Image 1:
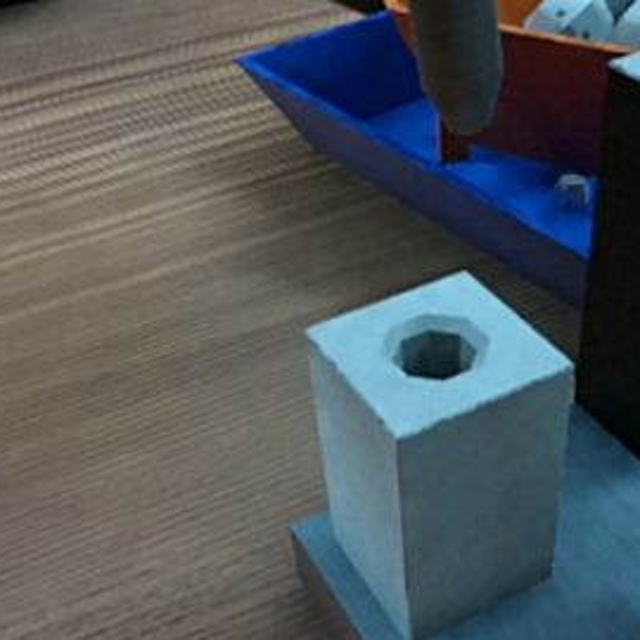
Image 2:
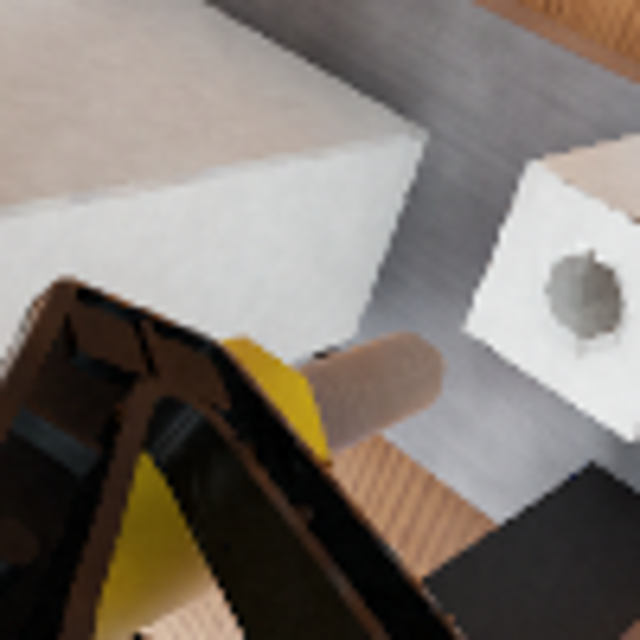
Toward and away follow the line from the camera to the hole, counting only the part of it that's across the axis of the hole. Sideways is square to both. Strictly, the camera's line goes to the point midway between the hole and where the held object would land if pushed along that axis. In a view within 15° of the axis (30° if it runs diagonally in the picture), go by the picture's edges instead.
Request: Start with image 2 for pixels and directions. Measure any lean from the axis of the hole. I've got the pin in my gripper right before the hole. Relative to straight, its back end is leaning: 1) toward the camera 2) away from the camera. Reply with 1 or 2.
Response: 1

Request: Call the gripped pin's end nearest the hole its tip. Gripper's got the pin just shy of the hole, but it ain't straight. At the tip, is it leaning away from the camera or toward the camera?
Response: Away

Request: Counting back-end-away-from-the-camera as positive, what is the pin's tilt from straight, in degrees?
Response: -8 degrees

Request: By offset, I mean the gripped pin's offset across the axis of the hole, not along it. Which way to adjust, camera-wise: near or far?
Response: Near.

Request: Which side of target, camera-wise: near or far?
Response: Far.
